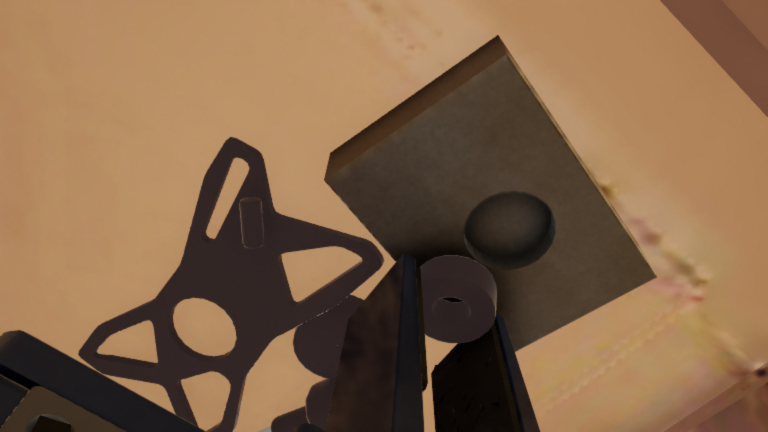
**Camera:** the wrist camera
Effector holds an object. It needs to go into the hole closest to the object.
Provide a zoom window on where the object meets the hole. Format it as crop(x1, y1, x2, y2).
crop(300, 80, 640, 420)
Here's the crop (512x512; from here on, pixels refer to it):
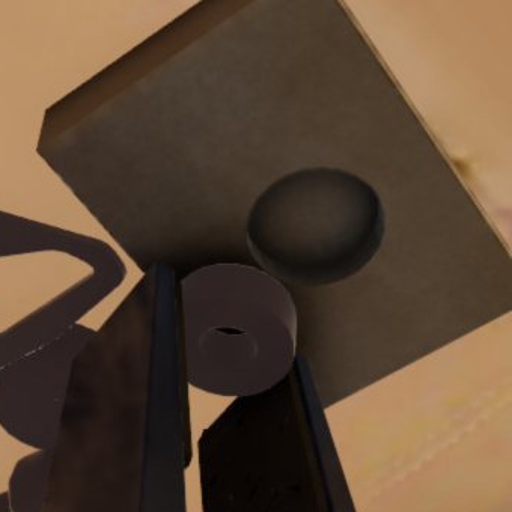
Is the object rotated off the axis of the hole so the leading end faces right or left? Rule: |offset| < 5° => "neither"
right
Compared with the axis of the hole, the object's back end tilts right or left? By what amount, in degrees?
left, 8.7°
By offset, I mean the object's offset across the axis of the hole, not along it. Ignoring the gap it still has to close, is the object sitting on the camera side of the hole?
No
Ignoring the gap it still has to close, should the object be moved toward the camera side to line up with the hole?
Yes
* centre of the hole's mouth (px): [315, 228]
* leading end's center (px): [232, 312]
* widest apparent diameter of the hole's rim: 140 px
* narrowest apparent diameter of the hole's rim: 117 px
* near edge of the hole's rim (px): [306, 168]
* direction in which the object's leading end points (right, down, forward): [0.16, -0.57, 0.81]
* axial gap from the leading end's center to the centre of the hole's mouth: 3 mm
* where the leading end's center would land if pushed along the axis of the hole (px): [230, 301]
